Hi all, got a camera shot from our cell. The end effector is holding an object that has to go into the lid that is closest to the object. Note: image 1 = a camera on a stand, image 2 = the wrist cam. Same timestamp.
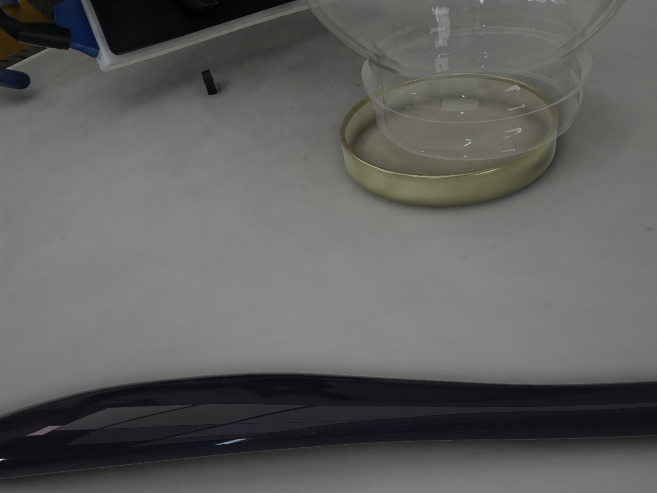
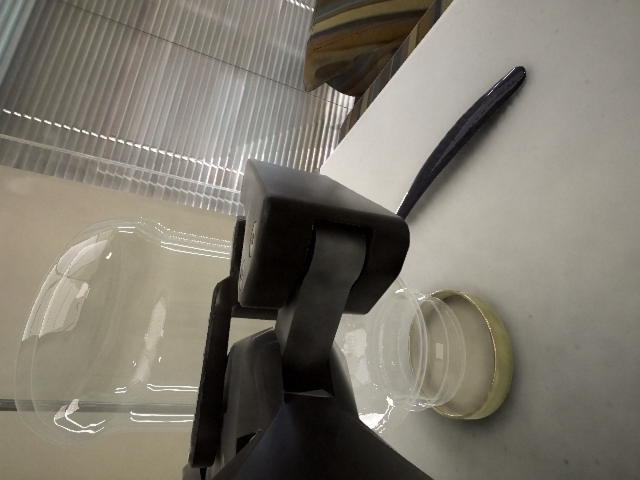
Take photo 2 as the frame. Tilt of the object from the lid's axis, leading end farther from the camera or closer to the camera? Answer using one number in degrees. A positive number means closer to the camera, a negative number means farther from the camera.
0

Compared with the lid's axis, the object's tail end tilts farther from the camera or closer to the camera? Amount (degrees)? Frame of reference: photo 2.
0°

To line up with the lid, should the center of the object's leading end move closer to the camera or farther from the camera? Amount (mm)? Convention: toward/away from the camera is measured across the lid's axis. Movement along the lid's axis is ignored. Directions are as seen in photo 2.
closer, 9.2 mm

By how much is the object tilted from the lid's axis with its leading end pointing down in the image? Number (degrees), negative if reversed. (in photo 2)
-1
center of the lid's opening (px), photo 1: [445, 118]
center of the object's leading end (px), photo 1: [474, 110]
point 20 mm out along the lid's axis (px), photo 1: [442, 56]
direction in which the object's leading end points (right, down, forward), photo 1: [0.15, 0.78, 0.60]
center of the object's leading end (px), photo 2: [427, 347]
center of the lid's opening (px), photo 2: [444, 349]
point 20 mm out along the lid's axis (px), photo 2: [413, 346]
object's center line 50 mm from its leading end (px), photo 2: [348, 339]
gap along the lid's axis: 3.7 mm
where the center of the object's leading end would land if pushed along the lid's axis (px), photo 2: [432, 348]
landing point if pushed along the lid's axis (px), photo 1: [474, 121]
